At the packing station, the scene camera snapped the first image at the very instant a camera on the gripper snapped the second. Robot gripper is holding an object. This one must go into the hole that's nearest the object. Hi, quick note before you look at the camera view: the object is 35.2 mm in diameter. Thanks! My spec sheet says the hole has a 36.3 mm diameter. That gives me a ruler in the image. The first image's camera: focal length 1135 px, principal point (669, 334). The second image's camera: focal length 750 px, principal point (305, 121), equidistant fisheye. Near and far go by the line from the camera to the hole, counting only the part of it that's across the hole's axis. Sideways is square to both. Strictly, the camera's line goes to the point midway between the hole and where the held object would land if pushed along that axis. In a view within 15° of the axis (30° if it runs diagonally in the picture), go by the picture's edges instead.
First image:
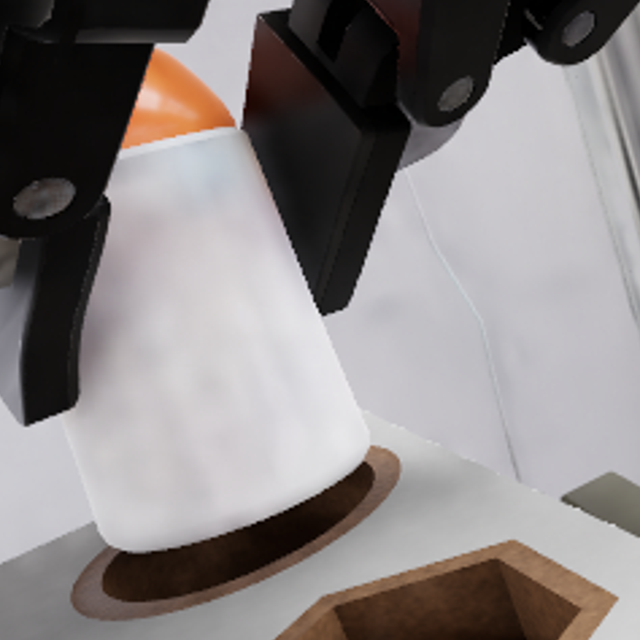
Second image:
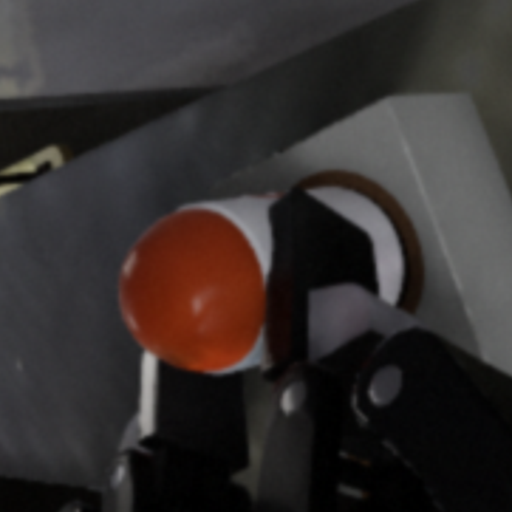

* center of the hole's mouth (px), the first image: (242, 522)
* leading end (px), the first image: (246, 496)
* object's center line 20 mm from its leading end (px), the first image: (192, 356)
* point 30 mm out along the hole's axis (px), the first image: (151, 315)
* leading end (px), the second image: (339, 263)
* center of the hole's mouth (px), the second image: (340, 262)
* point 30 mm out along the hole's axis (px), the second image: (259, 292)
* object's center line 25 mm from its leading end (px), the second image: (272, 276)
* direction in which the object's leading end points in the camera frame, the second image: [0.57, 0.05, 0.82]
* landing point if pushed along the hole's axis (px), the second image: (346, 260)
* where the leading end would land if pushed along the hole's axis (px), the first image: (254, 516)

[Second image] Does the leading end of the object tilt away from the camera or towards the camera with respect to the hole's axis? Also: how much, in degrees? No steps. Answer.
3° away

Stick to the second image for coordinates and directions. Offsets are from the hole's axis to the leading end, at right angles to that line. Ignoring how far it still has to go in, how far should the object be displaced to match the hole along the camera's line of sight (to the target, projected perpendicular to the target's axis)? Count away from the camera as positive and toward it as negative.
+1.8 mm

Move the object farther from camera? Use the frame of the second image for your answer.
Yes

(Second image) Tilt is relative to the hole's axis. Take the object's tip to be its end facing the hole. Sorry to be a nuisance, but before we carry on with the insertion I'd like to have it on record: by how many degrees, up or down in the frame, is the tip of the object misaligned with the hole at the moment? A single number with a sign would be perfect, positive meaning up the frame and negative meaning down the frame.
-5°

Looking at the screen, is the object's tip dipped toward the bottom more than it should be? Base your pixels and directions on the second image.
Yes

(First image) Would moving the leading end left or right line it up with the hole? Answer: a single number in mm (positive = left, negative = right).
1.7

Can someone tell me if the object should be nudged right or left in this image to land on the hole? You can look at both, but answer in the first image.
It should be nudged left.
